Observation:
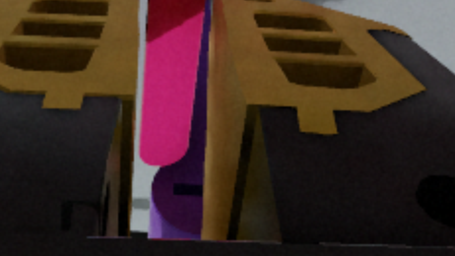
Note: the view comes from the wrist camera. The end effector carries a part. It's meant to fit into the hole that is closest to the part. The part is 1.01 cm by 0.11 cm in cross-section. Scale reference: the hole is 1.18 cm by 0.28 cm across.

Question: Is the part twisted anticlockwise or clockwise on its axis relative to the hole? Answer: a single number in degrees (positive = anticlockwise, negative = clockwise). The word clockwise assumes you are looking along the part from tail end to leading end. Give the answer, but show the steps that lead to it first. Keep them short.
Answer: Across its leading end, its midline runs from [144, 166] to [178, 162]
Matched to the hole, that would run from [144, 163] to [178, 165]
So it's rolled about 12° anticlockwise
Final answer: 12
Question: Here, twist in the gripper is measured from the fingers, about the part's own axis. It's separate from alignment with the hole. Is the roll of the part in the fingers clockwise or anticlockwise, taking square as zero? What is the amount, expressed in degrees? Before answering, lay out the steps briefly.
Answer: Across its leading end, its midline runs from [144, 166] to [178, 162]
Square in the fingers, that would run from [144, 163] to [179, 165]
So it's rolled about 12° anticlockwise
Final answer: Anticlockwise, 12 deg
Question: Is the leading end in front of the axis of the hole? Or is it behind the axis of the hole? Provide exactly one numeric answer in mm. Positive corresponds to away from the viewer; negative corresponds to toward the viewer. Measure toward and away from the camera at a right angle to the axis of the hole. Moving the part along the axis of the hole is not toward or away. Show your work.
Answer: Leading end at [161, 164], hole at [202, 190]
Gap along the axis ≈ 2.7 mm
Pushed straight in, it lands at [160, 172]
Its miss has a component of 13.5 px away from the viewer
Scale that way ≈ 4.05 px/mm
Offset = 13.5 / 4.05 = 3.3 mm
Final answer: 3.3
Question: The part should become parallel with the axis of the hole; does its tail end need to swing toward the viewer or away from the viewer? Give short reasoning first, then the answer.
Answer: If it were straight, the part would be seen about 37° from end-on
It's seen about 39° from end-on
Its tail end leans 39 - 37 = 2° away from the viewer, so its leading end points toward the viewer
Final answer: Toward
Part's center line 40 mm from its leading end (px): [175, 16]
